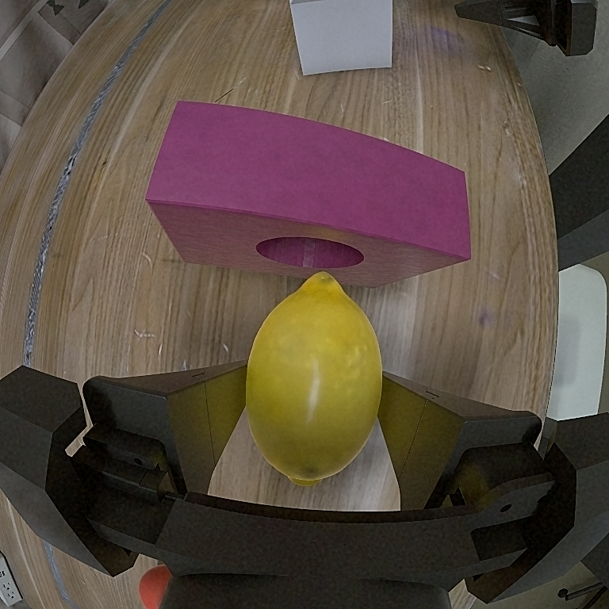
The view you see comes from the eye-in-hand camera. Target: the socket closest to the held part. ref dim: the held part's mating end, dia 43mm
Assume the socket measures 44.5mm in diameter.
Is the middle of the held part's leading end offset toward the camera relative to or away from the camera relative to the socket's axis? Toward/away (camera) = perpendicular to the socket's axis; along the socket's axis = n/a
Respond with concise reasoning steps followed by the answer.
Leading end at (323, 271), socket at (309, 254)
Gap along the axis ≈ 5.8 mm
Pushed straight in, it lands at (324, 257)
Its miss has a component of 1.6 px away from the camera
Scale that way ≈ 0.64 px/mm
Offset = 1.6 / 0.64 = 2.5 mm
Answer: away
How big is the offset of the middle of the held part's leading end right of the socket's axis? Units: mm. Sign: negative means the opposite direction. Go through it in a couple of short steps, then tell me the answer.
Leading end at (323, 271), socket at (309, 254)
Gap along the axis ≈ 5.8 mm
Pushed straight in, it lands at (324, 257)
Its miss has a component of 14.9 px right
Scale that way ≈ 2.42 px/mm
Offset = 14.9 / 2.42 = 6.2 mm
Answer: 6.2
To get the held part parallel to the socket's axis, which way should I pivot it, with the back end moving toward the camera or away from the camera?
toward
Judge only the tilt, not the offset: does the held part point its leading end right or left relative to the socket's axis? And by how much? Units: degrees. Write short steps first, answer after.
Leading end at (323, 271)
50 mm back along its center line: (313, 388)
If it were straight, that would be at (311, 392)
The difference has a component of 1.8 px right
At about 2.39 px/mm, that's 1.8 / 2.39 = 0.8 mm
Its back end leans asin(0.8 / 50) = 1° that way, so its leading end points left
Answer: 1° left
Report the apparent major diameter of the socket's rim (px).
108
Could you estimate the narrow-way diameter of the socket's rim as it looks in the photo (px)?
30
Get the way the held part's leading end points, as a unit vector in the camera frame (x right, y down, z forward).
[0.08, -1.00, -0.04]
